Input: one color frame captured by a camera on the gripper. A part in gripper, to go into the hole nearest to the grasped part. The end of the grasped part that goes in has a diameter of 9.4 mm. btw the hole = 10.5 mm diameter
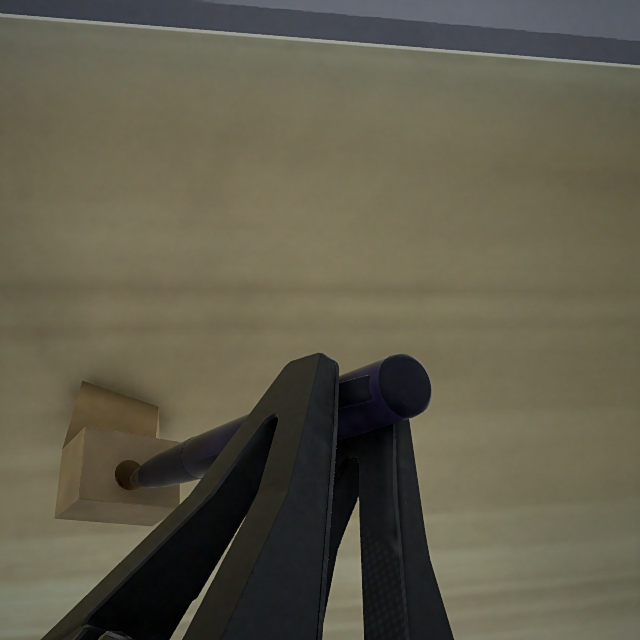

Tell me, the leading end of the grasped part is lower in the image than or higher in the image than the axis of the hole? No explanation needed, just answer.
lower

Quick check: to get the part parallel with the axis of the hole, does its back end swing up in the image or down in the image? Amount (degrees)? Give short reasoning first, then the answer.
Leading end at [135, 479]
50 mm back along its center line: [205, 455]
If it were straight, that would be at [207, 425]
The difference has a component of 28.3 px down in the image
At about 3.22 px/mm, that's 28.3 / 3.22 = 8.8 mm
Its back end leans asin(8.8 / 50) = 10° that way, so its leading end points up in the image
=> 10° up

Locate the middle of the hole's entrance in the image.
[129, 474]

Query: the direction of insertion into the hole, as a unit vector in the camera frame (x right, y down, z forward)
[-0.60, 0.47, 0.64]

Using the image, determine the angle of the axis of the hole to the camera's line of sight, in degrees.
29

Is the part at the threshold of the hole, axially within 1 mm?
yes

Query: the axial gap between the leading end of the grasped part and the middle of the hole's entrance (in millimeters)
0.4

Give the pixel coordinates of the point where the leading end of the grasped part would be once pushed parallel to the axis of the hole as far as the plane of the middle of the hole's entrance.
[134, 480]
